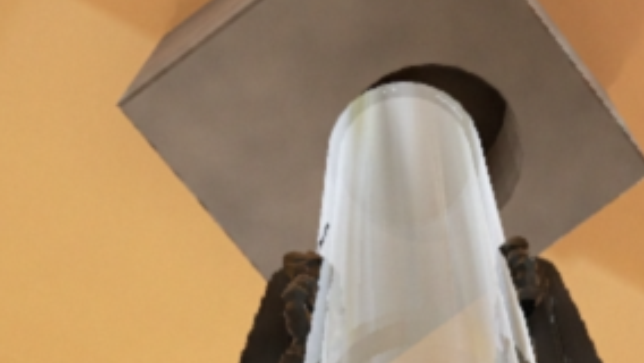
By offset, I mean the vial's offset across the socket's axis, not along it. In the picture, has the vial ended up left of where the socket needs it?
Yes
